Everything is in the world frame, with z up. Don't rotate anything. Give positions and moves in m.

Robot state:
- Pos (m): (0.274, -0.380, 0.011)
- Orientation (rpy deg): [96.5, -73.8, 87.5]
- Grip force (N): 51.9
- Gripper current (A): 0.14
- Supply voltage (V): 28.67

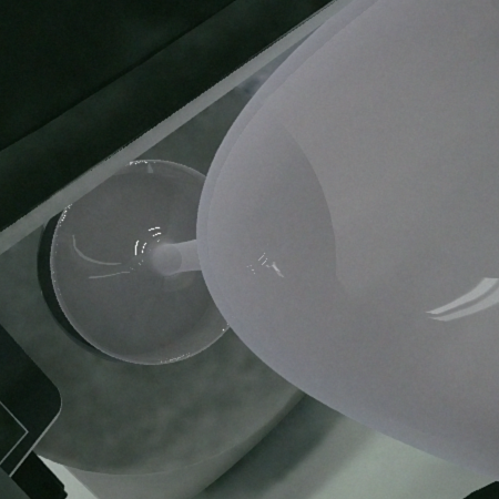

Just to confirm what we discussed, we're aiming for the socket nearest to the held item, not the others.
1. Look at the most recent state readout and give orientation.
[96.5, -73.8, 87.5]
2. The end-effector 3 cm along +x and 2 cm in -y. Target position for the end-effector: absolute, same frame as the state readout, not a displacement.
(0.304, -0.400, 0.011)
